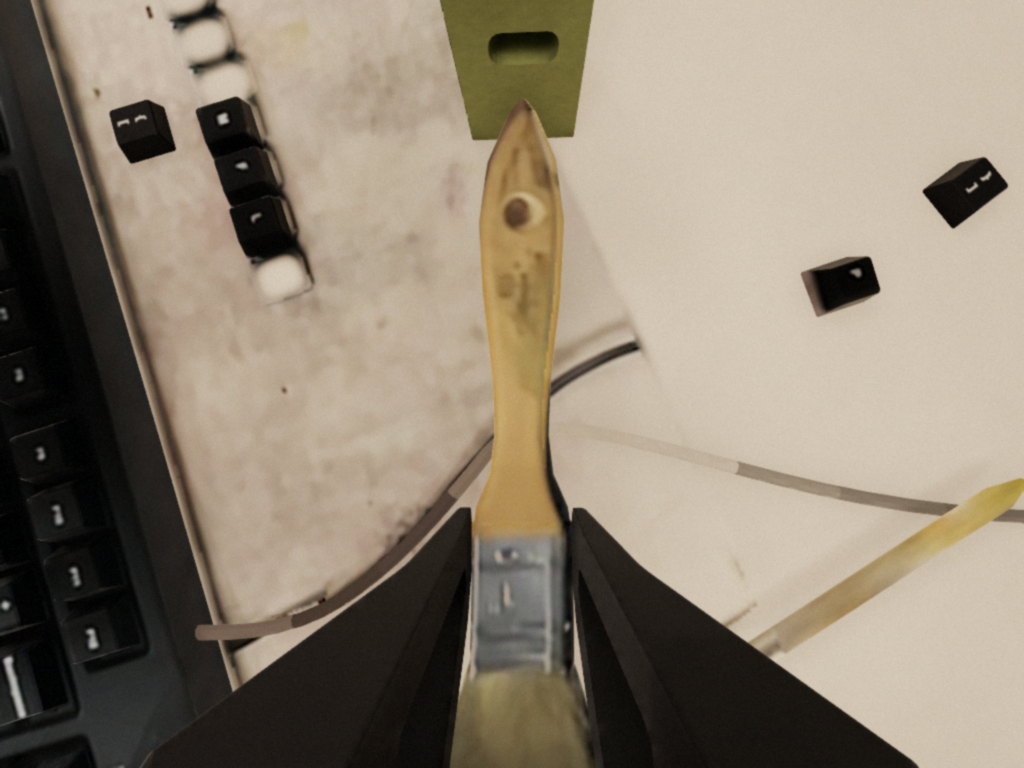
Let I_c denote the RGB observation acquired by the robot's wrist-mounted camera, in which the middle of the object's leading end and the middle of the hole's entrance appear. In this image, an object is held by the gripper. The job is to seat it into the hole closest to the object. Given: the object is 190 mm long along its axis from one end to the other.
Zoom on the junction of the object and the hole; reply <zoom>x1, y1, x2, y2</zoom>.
<zoom>390, 0, 690, 300</zoom>
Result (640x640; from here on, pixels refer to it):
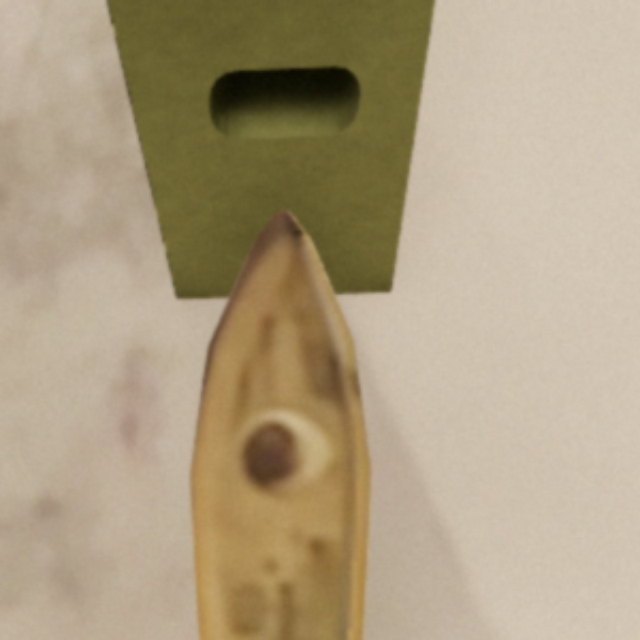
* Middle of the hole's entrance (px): x=284, y=104
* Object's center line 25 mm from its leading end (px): x=282, y=405
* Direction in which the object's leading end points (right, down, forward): [0.00, -1.00, 0.09]
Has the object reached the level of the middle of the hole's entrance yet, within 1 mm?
No
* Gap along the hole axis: 11.0 mm
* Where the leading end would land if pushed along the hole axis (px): x=281, y=138
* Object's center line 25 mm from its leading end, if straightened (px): x=283, y=411
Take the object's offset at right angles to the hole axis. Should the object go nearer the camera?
Yes
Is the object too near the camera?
No
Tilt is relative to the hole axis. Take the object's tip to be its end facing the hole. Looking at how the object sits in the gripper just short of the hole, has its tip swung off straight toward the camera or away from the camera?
Its tip has swung 3° away from the camera.
